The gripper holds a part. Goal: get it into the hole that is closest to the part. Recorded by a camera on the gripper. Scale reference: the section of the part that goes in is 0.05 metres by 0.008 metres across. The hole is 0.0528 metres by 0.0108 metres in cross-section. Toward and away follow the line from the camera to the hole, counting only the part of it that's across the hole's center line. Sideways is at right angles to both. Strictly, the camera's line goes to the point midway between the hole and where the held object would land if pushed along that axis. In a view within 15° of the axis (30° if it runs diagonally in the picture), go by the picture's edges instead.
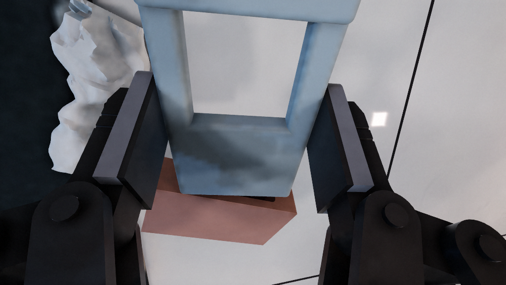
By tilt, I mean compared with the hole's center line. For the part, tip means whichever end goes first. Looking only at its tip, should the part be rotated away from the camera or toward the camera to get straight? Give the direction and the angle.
Toward the camera, 9°

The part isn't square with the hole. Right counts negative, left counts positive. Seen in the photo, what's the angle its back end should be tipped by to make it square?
-17°

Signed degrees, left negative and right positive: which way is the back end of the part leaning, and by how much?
-17°

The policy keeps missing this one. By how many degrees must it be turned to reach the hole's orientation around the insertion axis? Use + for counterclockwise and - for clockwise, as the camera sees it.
3°

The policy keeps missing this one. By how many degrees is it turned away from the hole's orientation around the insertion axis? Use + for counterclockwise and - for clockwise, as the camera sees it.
-3°

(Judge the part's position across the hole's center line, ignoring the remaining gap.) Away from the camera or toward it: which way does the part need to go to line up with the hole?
away

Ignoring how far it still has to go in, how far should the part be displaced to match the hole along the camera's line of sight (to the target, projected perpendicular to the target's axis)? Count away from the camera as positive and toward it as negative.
+8.6 mm
